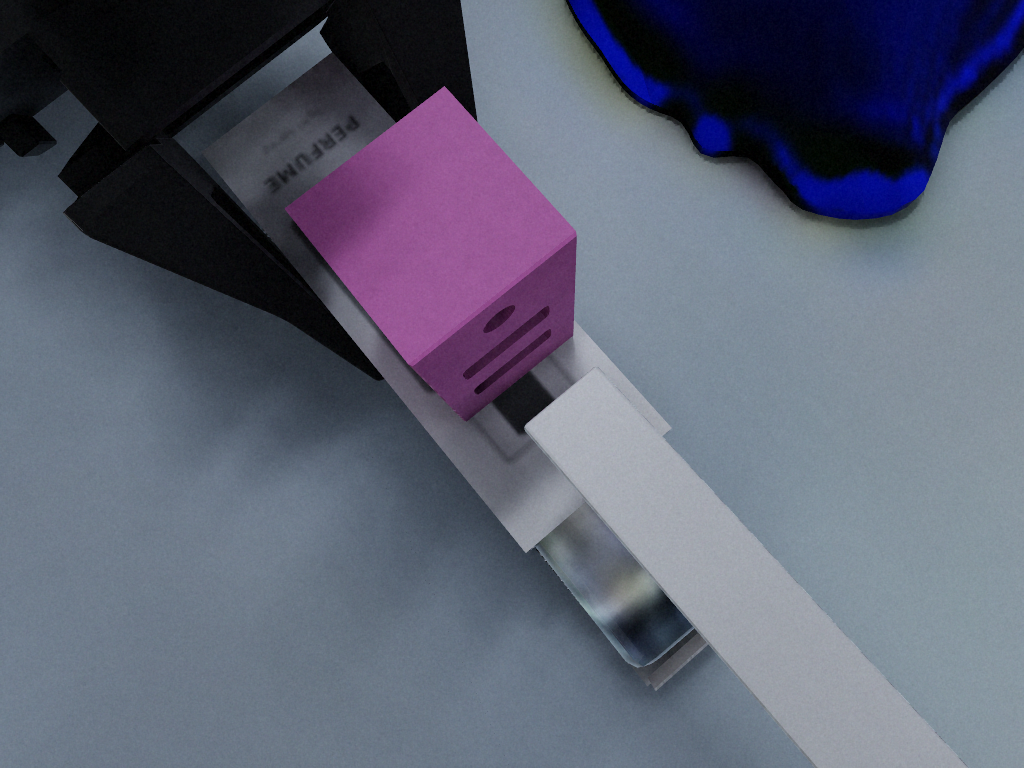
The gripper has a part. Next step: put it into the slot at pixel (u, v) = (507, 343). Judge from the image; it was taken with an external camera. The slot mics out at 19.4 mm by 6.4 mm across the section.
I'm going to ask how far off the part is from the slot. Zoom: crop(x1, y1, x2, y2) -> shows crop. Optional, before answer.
crop(340, 238, 870, 768)
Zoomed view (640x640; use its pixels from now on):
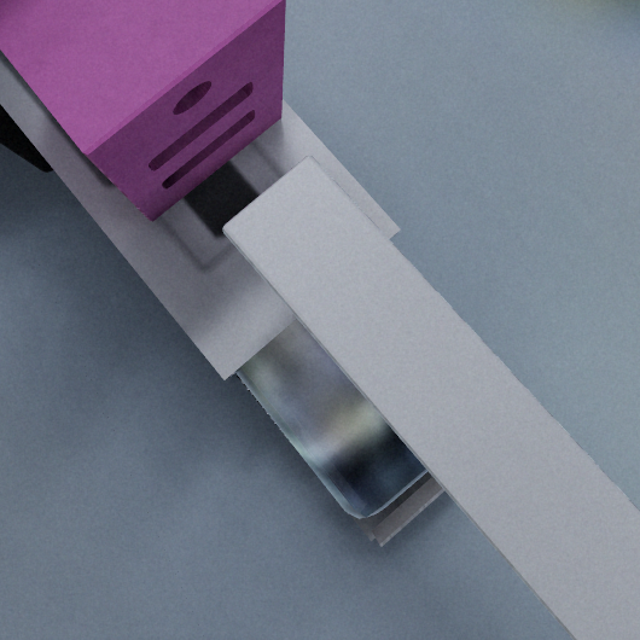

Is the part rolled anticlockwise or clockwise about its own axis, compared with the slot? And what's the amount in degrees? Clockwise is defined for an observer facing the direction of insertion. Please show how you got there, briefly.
Across its leading end, its midline runs from (221, 229) to (309, 155)
Matched to the slot, that would run from (221, 229) to (309, 154)
So it's rolled about 1° clockwise
Answer: 1° clockwise

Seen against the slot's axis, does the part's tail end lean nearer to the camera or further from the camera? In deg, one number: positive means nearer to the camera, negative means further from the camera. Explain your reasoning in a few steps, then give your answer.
If it were straight, the part would be seen about 82° from end-on
It's seen about 78° from end-on
Its tail end leans 82 - 78 = 4° nearer to the camera, so its leading end points further from the camera
Answer: 4

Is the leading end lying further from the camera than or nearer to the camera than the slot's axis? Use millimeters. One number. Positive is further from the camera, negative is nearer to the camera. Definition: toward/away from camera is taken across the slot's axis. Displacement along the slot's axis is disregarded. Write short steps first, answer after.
Leading end at (265, 192), slot at (201, 127)
Gap along the axis ≈ 14.2 mm
Pushed straight in, it lands at (200, 115)
Its miss has a component of 9.7 px nearer to the camera
Scale that way ≈ 1.77 px/mm
Offset = 9.7 / 1.77 = 5.5 mm
Answer: -5.5

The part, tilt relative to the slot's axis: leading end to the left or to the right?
left

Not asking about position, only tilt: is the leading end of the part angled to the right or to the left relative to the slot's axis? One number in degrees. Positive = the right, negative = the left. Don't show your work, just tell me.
-2

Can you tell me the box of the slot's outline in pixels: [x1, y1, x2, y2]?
[147, 79, 253, 172]

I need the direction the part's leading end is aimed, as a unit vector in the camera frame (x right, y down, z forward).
[-0.63, -0.73, 0.26]

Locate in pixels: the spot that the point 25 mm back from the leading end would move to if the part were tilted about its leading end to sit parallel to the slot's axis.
(387, 336)
